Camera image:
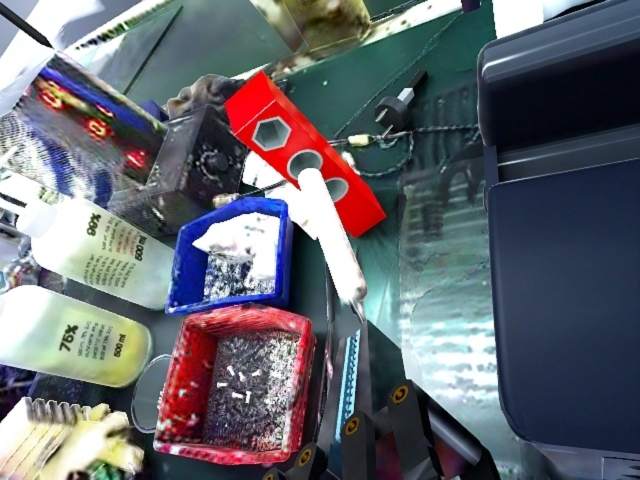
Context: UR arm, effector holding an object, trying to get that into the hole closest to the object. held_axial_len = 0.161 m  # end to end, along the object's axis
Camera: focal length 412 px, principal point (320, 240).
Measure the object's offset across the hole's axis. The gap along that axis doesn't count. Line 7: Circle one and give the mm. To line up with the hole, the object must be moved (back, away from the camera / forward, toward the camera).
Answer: Forward, toward the camera, 2.7 mm

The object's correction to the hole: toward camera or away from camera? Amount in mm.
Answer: Toward camera, 2.7 mm.

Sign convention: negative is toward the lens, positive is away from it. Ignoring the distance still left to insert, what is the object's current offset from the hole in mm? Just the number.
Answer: 2.7

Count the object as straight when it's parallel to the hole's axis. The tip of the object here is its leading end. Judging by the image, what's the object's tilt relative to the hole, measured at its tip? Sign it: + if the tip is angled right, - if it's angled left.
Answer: 2°

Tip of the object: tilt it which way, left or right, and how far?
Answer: 2° to the left

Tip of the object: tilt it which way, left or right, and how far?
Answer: 2° to the left
